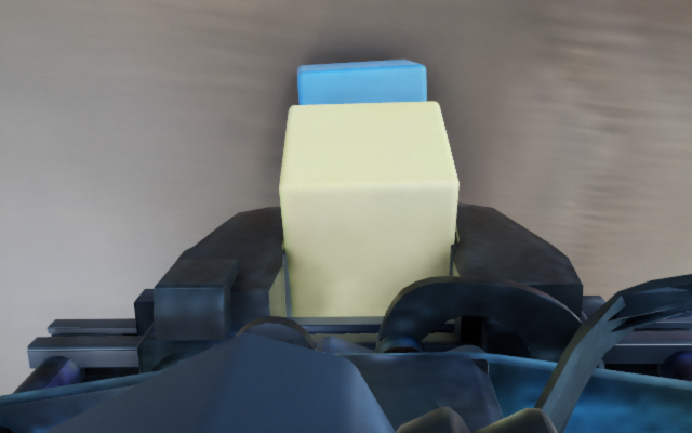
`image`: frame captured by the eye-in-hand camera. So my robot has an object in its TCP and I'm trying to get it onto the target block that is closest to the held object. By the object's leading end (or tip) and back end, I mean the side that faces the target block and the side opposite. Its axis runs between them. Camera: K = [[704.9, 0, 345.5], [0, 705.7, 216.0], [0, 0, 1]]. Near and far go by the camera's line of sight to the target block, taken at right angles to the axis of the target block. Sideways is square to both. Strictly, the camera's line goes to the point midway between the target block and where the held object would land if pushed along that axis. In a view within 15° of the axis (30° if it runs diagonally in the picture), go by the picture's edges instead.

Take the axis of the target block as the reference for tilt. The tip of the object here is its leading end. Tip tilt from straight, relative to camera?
19° toward the camera.
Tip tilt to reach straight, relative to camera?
19° away from the camera.
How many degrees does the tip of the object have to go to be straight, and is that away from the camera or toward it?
19°, away from the camera
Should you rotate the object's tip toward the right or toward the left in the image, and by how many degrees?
Toward the left, 10°
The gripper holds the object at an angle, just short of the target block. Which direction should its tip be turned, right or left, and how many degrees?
Left, 10 degrees
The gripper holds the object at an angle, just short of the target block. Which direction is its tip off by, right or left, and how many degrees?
Right, 10 degrees
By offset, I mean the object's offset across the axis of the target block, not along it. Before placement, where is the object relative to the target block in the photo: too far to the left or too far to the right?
It's too far to the left.
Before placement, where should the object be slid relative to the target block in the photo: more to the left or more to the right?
It should be slid more to the right.
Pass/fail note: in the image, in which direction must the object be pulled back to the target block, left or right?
Right
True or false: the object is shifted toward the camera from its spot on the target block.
False
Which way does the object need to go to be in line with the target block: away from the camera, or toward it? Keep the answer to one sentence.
It needs to go toward the camera.
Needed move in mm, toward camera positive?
2.3 mm
